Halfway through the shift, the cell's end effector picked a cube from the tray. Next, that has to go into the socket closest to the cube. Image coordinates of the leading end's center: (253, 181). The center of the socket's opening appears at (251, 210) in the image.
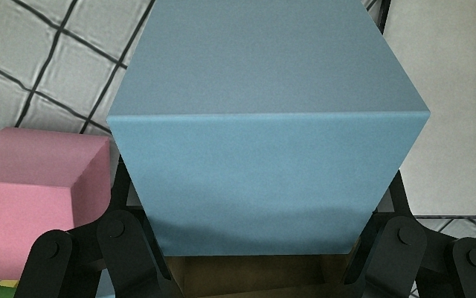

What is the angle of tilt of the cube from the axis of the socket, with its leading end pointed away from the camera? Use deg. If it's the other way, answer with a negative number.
-1

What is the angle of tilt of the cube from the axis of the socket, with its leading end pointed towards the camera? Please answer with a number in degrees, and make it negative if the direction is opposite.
1

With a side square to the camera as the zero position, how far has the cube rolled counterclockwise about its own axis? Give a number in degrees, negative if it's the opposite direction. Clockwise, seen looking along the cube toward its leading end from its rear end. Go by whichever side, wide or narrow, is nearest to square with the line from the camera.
3

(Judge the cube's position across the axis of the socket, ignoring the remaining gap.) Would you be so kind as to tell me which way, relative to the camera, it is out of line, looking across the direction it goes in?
Away from the camera

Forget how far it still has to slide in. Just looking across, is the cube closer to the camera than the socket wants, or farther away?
farther away
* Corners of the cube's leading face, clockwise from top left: (185, 128), (317, 127), (349, 257), (163, 257)
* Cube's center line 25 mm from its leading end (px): (254, 144)
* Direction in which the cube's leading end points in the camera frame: [0.02, 0.68, 0.73]
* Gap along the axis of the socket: 19 mm
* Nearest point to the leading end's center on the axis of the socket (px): (252, 188)
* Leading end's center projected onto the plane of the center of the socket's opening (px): (252, 204)
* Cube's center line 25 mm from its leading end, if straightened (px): (255, 145)
